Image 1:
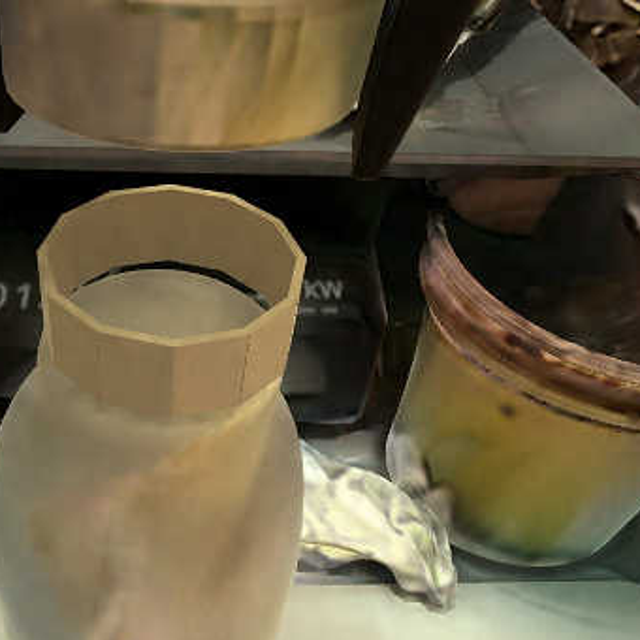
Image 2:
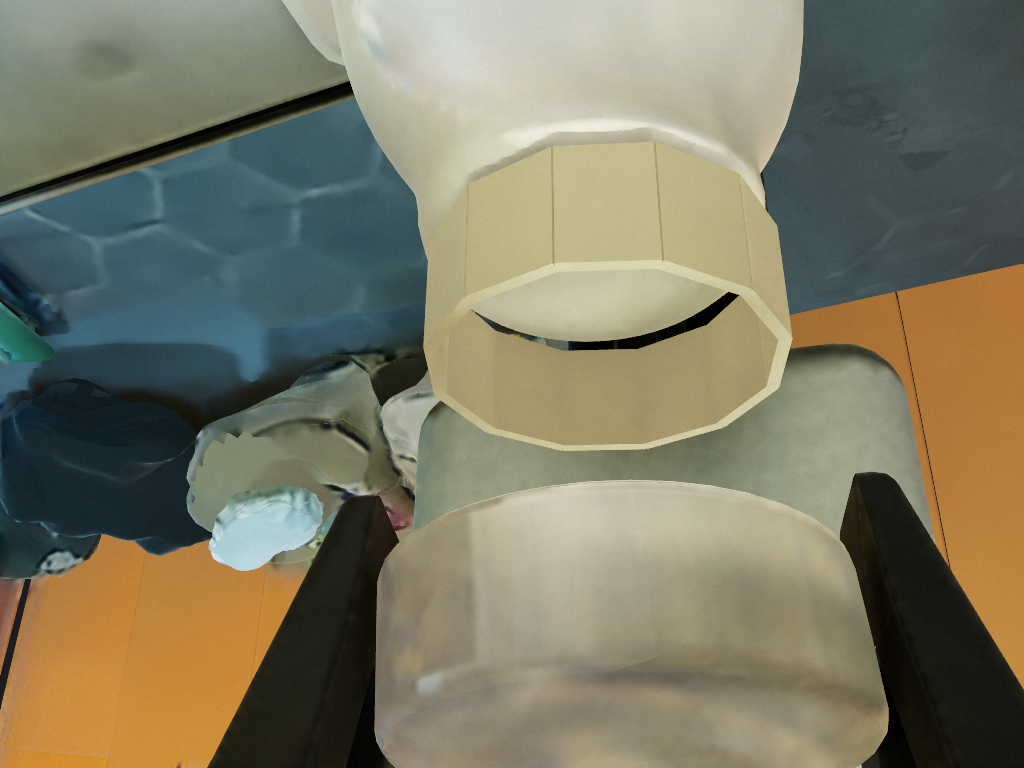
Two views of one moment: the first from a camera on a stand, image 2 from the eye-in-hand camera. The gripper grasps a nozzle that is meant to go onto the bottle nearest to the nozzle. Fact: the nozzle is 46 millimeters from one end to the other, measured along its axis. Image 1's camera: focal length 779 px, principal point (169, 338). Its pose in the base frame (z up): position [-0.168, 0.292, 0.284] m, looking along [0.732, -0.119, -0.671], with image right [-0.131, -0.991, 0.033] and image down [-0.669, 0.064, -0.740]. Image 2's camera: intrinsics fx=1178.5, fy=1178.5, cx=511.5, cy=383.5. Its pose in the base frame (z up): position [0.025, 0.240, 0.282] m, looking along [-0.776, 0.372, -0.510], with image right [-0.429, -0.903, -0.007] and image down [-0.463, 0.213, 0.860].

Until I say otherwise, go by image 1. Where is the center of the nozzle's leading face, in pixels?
(182, 84)

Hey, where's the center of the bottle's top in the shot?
(172, 255)

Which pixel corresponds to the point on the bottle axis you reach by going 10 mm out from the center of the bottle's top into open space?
(175, 195)

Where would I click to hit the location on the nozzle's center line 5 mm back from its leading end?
(183, 44)

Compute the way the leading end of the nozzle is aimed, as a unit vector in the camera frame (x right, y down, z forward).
[-0.02, 0.75, 0.66]

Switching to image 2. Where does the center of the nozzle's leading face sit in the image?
(612, 577)

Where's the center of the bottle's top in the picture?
(606, 367)

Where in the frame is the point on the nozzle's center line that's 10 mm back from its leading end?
(614, 681)

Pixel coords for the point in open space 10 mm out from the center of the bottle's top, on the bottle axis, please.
(609, 451)

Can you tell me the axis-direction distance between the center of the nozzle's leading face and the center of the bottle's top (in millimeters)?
24.7

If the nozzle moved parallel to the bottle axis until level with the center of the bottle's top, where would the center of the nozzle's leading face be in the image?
(603, 354)

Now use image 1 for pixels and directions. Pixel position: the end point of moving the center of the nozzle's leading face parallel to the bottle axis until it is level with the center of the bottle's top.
(175, 244)

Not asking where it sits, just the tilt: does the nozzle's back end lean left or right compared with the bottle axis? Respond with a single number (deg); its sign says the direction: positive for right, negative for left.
-1

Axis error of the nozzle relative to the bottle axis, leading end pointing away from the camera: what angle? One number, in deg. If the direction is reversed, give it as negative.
-1

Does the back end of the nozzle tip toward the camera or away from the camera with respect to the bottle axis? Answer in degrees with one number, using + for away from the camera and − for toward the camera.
+1

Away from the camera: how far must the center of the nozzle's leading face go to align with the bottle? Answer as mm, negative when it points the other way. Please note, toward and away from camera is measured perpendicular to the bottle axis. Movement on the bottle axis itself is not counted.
-2.7

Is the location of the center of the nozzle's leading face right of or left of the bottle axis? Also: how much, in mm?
0.3 mm right
